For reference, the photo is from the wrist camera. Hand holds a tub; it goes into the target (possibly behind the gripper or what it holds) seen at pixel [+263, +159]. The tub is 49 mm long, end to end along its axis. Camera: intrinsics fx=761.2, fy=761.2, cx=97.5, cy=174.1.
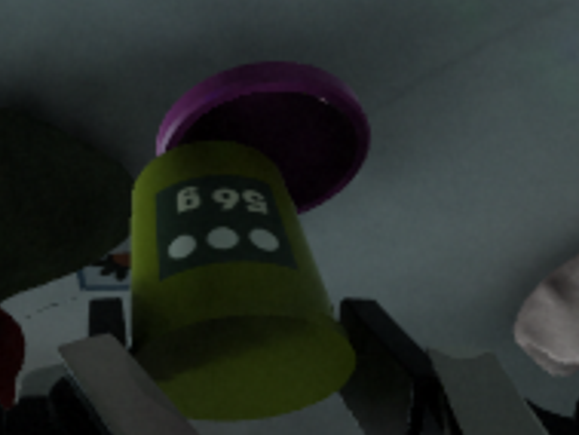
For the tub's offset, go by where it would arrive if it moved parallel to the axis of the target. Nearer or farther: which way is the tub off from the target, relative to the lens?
Farther
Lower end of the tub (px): [206, 190]
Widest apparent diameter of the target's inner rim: 181 px
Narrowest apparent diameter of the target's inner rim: 120 px
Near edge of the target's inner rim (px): [255, 94]
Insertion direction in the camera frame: [-0.01, -0.74, 0.67]
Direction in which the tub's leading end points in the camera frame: [0.00, -0.75, 0.66]

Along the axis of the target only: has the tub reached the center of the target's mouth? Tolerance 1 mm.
Yes
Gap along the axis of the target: 0.6 mm
